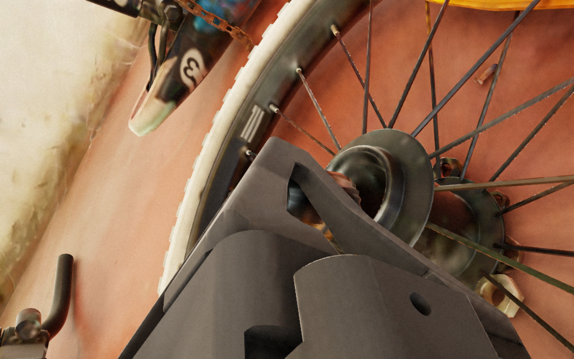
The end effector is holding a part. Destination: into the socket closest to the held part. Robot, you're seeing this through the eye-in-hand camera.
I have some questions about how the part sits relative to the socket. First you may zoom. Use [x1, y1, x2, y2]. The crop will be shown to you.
[230, 70, 430, 270]
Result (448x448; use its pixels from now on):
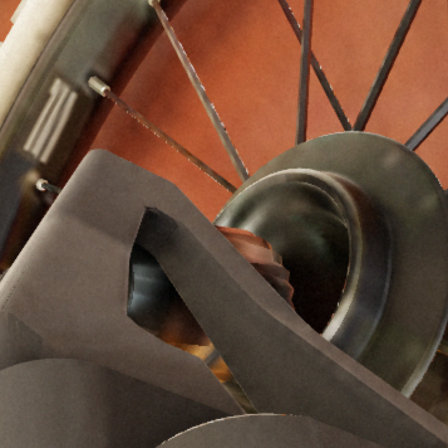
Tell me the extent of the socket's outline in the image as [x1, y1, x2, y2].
[188, 177, 347, 377]
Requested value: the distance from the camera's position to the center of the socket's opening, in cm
16.2 cm
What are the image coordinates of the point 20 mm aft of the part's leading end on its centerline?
[148, 295]
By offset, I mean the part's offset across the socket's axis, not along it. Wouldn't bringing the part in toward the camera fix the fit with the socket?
No
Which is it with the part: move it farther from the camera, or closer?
Move it farther from the camera, 3.5 mm.
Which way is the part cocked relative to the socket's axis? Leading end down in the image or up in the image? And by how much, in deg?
Up, 11.8 degrees
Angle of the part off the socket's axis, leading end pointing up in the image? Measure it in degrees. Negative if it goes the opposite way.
+11.8
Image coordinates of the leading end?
[242, 306]
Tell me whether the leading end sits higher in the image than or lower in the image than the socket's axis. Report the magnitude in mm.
Lower, 5.8 mm
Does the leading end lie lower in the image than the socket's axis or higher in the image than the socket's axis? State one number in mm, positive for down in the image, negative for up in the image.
+5.8
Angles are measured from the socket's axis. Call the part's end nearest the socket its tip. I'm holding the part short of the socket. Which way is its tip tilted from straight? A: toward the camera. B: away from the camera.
B
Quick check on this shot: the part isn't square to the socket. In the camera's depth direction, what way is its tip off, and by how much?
Away from the camera, 7.3°
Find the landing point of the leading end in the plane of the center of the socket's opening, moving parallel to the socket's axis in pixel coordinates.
[259, 314]
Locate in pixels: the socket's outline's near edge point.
[333, 308]
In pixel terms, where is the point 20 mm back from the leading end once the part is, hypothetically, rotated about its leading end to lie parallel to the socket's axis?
[148, 263]
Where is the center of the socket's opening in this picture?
[261, 275]
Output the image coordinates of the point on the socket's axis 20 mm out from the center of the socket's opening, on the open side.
[172, 231]
